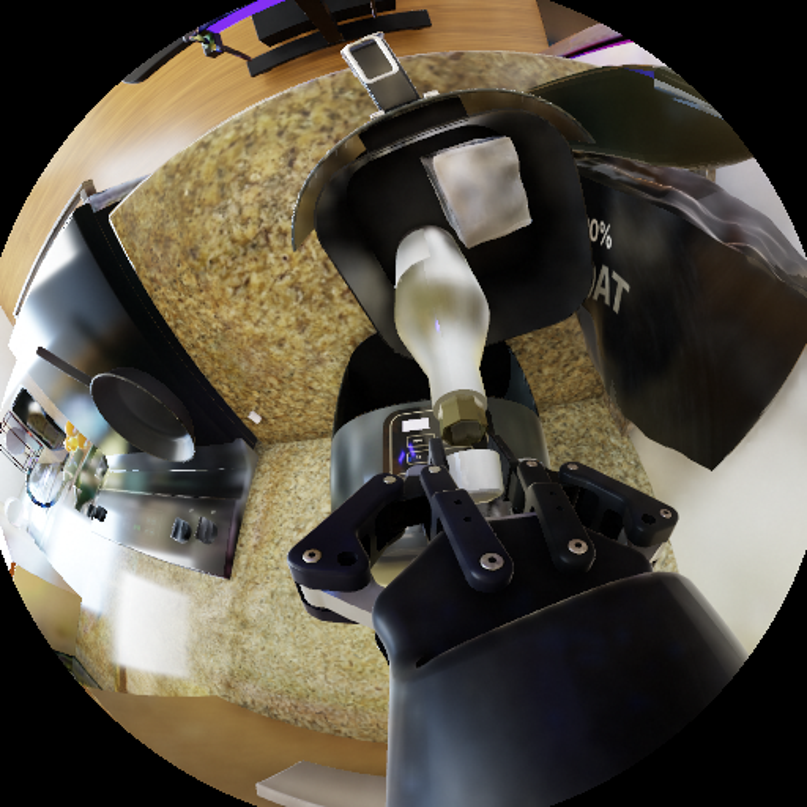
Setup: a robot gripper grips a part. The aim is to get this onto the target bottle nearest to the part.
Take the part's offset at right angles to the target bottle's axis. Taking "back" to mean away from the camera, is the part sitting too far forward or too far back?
too far back

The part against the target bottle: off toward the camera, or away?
away

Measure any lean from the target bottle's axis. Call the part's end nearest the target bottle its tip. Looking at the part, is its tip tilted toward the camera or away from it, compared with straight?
toward

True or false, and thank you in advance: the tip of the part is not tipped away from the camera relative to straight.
True

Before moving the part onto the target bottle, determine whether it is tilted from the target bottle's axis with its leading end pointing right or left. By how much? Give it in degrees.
Right, 2°
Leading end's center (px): [469, 460]
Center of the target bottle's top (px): [464, 433]
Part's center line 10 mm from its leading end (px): [472, 479]
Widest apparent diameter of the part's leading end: 59 px
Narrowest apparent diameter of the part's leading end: 19 px
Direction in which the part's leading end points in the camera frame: [-0.03, -0.86, 0.51]
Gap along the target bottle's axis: 12.3 mm
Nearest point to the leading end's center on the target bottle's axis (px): [468, 453]
